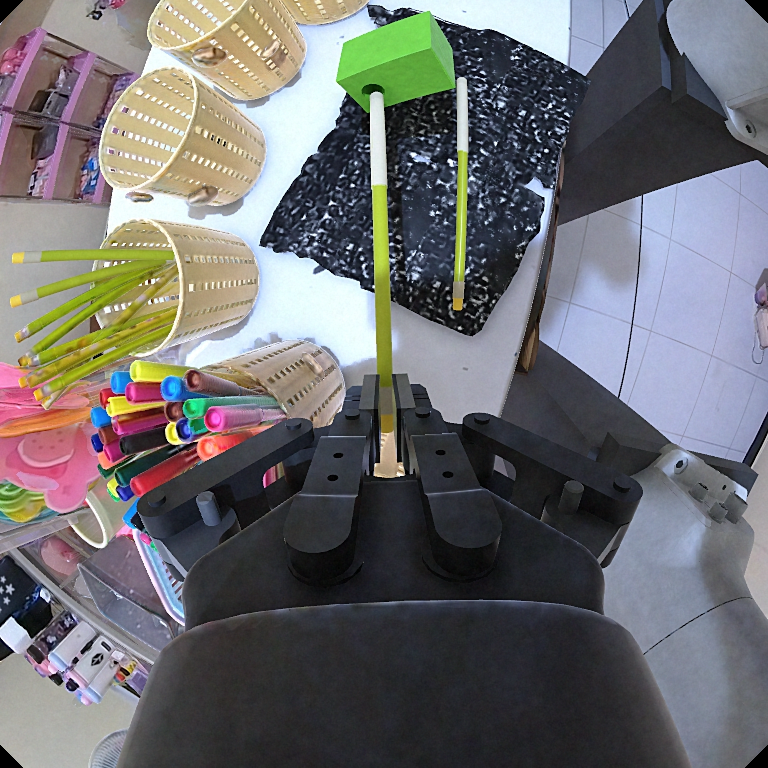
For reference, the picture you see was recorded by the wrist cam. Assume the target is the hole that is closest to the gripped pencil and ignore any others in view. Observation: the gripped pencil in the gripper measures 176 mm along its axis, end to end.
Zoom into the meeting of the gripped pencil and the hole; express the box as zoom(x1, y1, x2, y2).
zoom(330, 70, 430, 170)
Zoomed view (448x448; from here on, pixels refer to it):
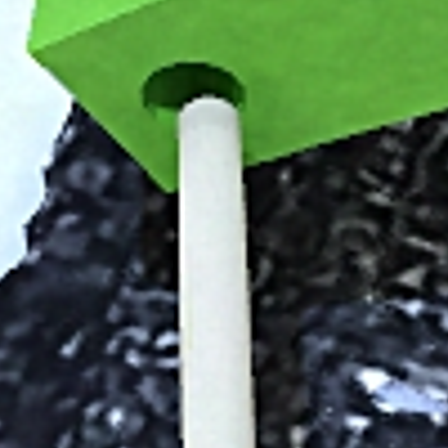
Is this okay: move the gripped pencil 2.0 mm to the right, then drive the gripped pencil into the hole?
Not yet. That move goes the wrong way. Swing the gripped pencil's tail end 5° to the left, pivoting on its leading end. Shift the gripped pencil 2.0 mm to the left. Then slide it straight in.
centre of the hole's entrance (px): (193, 96)
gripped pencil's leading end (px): (208, 110)
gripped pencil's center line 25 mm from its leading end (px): (212, 256)
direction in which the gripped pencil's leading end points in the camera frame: [-0.03, -1.00, -0.03]
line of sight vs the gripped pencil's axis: 46°
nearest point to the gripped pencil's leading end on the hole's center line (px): (191, 110)
